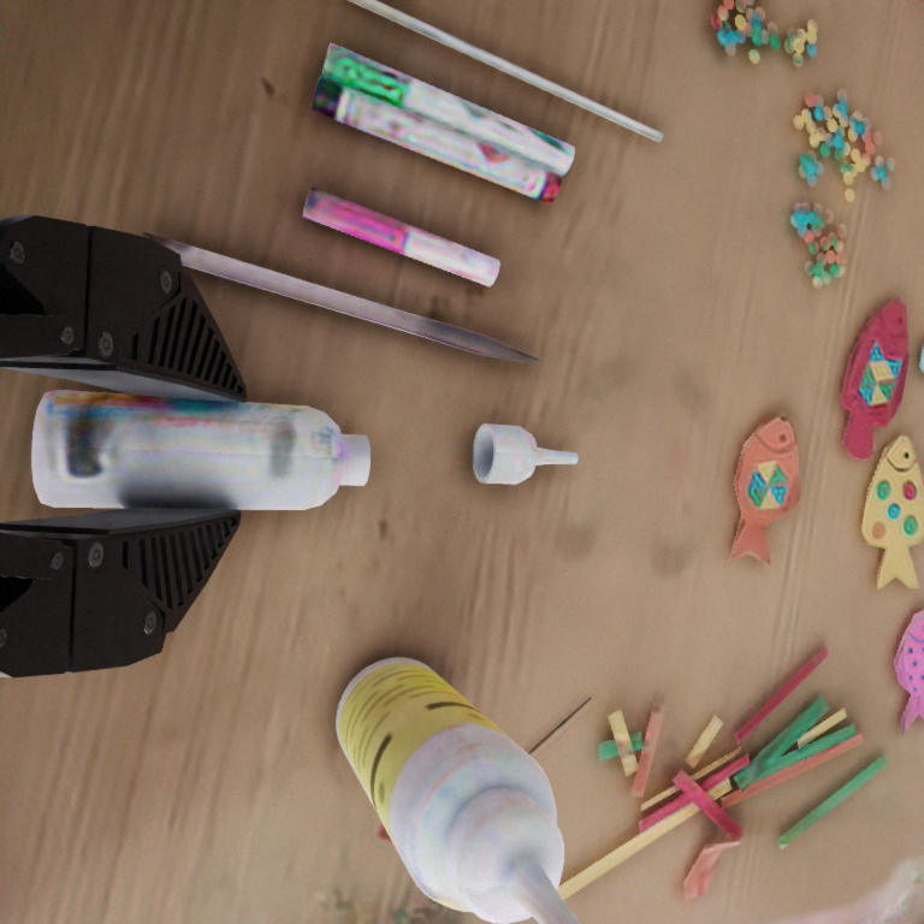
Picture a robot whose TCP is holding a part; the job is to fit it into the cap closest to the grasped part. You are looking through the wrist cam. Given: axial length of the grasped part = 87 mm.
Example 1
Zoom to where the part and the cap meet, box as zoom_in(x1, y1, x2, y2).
zoom_in(170, 320, 670, 820)
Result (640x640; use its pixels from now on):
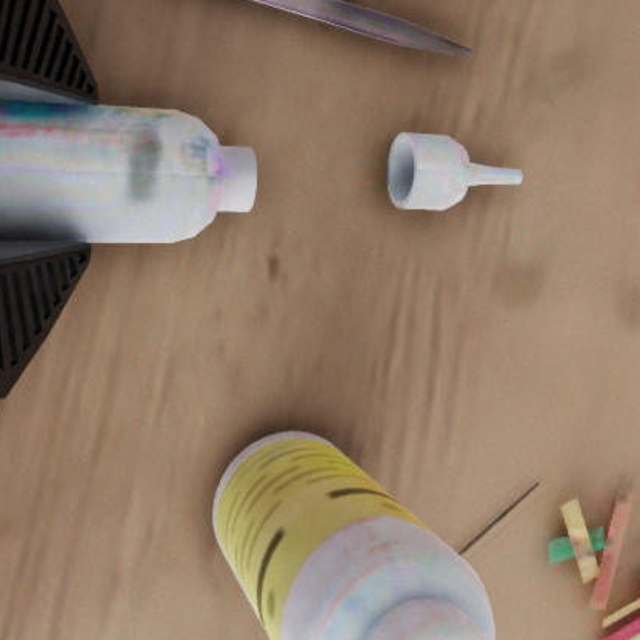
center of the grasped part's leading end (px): (248, 179)
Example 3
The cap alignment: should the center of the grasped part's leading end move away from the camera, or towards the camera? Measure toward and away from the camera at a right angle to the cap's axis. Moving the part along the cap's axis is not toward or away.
away
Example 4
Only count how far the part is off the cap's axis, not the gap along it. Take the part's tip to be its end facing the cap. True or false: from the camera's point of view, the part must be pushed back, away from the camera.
True
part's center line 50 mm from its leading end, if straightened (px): (25, 168)
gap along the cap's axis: 41.4 mm
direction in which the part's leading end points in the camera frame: [0.92, 0.04, 0.38]
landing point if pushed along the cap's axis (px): (406, 187)
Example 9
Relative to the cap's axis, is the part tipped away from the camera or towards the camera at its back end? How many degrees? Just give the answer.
towards, 1 degree
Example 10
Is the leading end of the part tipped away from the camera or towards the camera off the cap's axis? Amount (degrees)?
away, 1 degree
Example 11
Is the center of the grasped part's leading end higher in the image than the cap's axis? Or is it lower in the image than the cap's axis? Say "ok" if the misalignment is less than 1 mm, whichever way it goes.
lower
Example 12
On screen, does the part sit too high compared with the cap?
No
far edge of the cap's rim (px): (389, 169)
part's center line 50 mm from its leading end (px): (25, 170)
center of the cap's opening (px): (401, 170)
